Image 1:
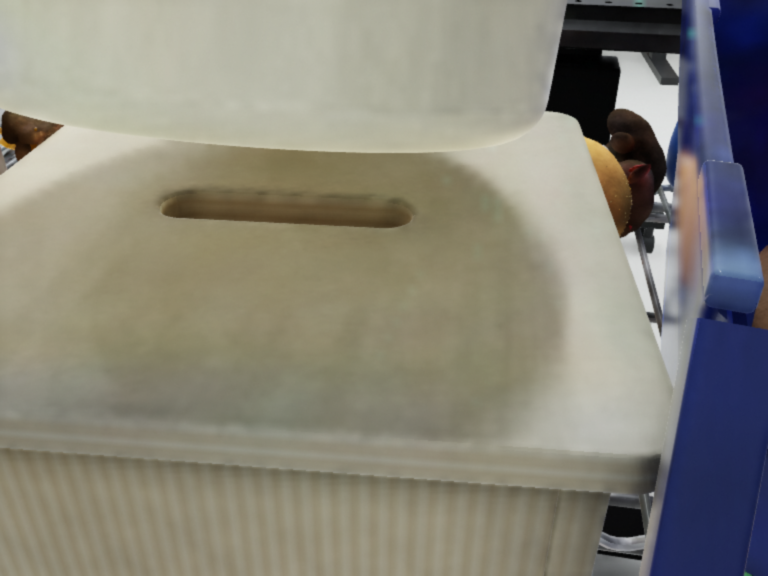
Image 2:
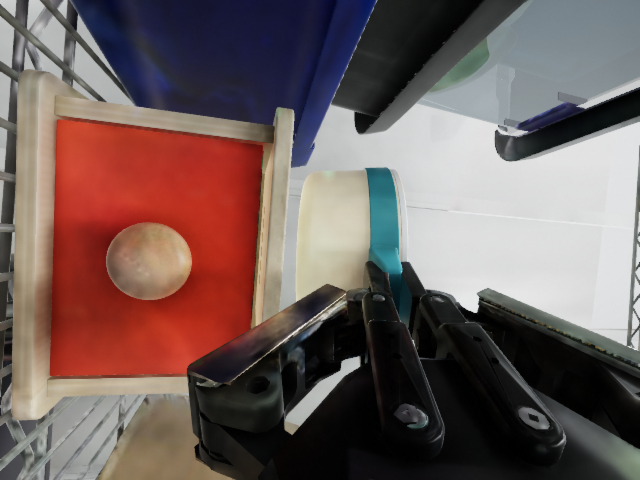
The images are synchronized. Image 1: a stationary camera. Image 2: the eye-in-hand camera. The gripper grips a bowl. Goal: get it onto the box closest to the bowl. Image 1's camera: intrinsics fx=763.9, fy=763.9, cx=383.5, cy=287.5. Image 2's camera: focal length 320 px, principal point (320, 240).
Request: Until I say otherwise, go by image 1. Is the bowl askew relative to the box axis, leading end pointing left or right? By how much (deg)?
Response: 6.5 degrees left

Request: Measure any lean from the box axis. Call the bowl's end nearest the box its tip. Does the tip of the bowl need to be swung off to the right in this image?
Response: Yes.

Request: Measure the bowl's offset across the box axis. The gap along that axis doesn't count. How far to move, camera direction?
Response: 1 mm toward the camera.

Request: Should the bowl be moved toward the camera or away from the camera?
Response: toward the camera

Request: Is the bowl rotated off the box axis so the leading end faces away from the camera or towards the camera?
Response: towards
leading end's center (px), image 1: (265, 113)
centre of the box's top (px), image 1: (286, 206)
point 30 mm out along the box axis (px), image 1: (277, 78)
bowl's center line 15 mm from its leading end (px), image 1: (268, 42)
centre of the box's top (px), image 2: (273, 248)
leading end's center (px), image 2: (304, 255)
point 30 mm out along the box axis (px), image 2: (315, 251)
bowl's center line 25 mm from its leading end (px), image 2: (338, 256)
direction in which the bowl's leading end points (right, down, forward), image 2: [-1.00, -0.03, 0.04]
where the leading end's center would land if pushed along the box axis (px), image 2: (273, 253)
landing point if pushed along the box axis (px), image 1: (273, 204)
